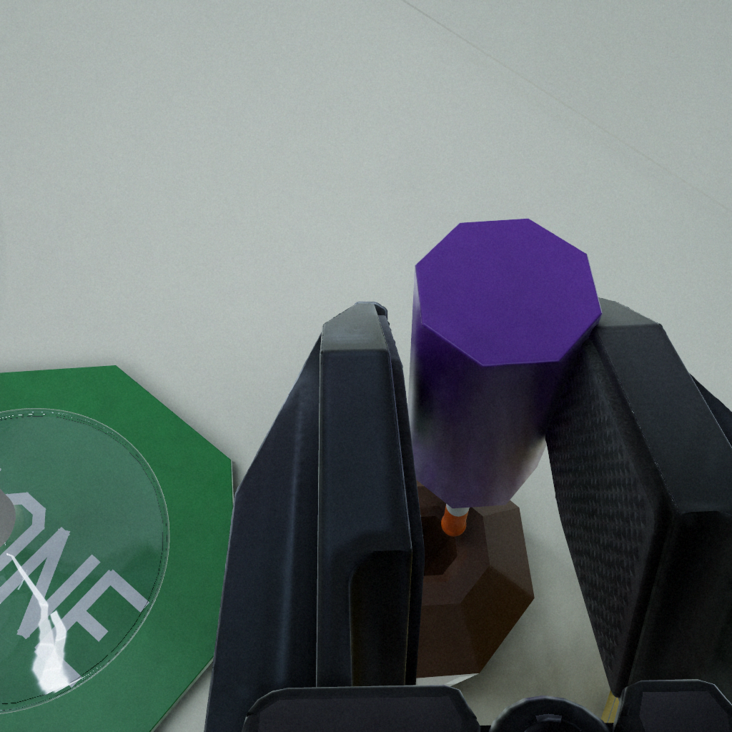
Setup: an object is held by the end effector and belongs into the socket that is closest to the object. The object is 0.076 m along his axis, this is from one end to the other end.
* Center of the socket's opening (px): (428, 543)
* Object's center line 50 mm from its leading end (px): (480, 404)

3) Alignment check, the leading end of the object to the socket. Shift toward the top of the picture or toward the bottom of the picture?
Down

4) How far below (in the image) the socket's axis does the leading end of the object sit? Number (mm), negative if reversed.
-2.7
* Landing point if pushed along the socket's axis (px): (451, 529)
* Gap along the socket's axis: 1.4 mm
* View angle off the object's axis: 19°
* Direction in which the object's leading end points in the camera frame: [0.02, 0.50, 0.87]
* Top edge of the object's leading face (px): (452, 516)

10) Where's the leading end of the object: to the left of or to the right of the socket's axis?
Right

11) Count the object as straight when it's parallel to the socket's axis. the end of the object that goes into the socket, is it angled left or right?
right

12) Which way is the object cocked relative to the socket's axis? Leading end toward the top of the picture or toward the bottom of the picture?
Down

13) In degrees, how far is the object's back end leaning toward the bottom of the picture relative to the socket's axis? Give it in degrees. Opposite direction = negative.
-3
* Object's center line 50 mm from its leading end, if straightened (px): (522, 426)
